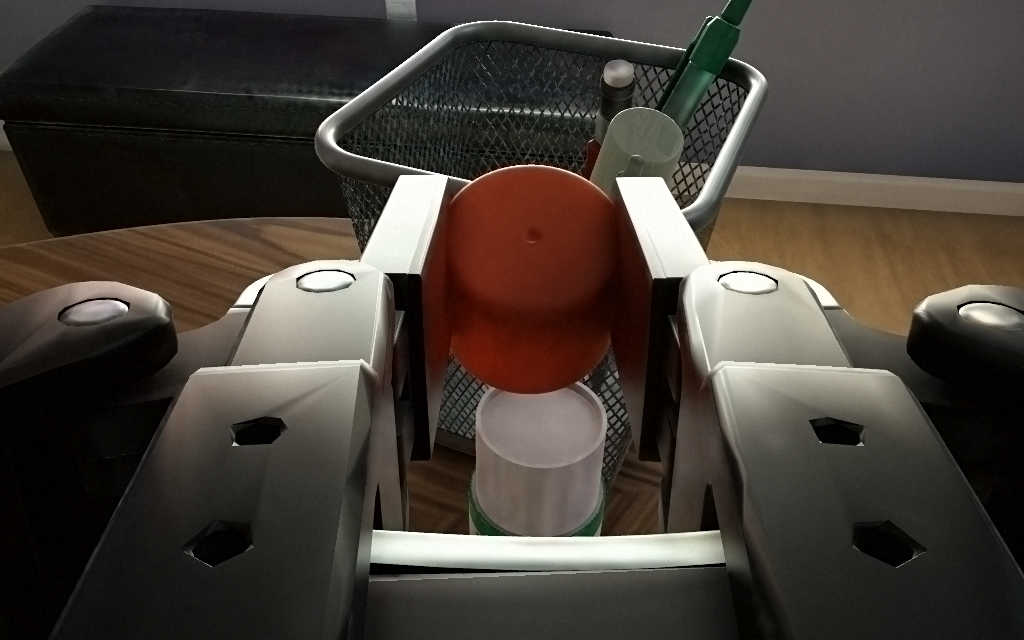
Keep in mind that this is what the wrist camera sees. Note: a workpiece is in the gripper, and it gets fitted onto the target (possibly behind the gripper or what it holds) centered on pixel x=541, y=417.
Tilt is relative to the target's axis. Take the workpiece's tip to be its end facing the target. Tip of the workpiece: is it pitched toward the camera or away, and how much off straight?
Away, 20°
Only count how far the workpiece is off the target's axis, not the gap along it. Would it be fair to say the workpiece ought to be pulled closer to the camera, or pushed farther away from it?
pushed
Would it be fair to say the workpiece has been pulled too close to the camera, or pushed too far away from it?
pulled
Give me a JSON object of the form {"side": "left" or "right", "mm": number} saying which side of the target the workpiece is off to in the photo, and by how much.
{"side": "left", "mm": 3.0}
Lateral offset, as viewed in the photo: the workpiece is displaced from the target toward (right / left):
Left
